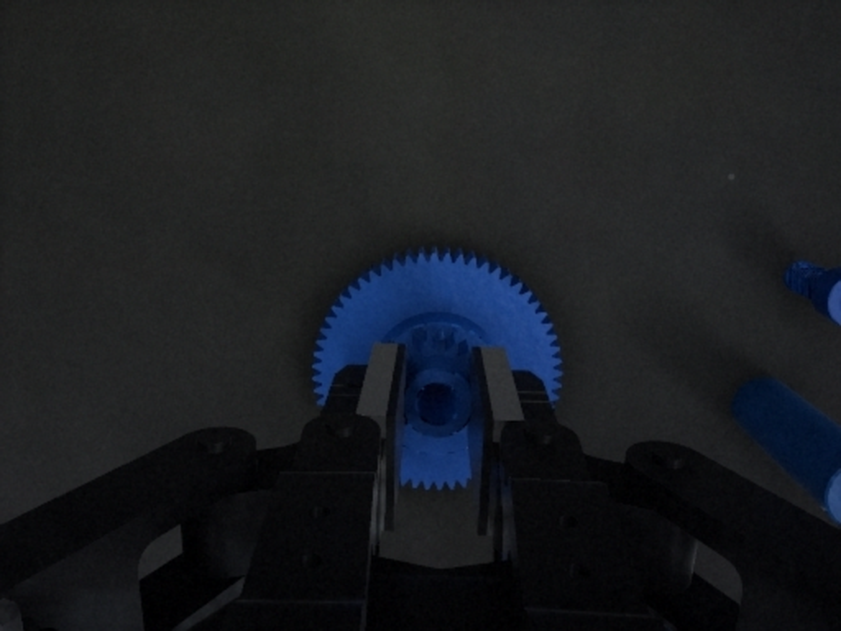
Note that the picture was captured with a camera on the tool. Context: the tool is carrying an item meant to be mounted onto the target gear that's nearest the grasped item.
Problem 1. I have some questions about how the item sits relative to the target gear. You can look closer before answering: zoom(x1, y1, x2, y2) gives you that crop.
zoom(270, 290, 550, 570)
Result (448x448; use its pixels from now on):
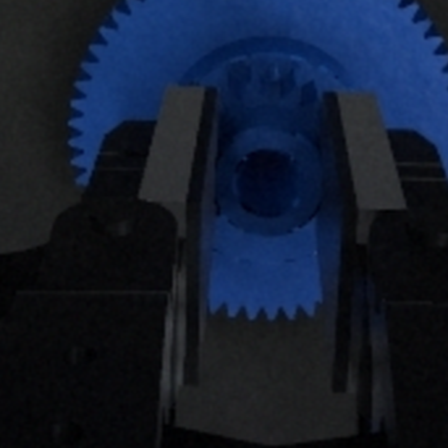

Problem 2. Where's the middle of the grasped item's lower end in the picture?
(266, 135)

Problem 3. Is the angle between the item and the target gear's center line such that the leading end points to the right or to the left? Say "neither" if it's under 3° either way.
neither

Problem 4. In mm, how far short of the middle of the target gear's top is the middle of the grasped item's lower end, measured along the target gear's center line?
1.5 mm

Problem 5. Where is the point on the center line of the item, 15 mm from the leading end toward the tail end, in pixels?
(267, 170)

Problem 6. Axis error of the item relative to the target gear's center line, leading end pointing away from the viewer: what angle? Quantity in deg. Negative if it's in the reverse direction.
1

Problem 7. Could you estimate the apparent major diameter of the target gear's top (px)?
224

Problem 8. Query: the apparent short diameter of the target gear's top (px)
211

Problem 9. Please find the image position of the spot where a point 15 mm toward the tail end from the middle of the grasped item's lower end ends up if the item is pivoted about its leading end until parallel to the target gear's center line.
(267, 172)

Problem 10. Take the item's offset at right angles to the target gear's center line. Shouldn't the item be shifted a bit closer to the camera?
No

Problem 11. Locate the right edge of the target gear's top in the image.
(381, 159)

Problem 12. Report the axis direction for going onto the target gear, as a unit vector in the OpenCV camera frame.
[0.01, -0.25, 0.97]

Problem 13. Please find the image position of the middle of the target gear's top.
(268, 161)

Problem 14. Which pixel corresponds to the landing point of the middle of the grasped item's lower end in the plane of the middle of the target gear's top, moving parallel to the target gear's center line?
(266, 132)
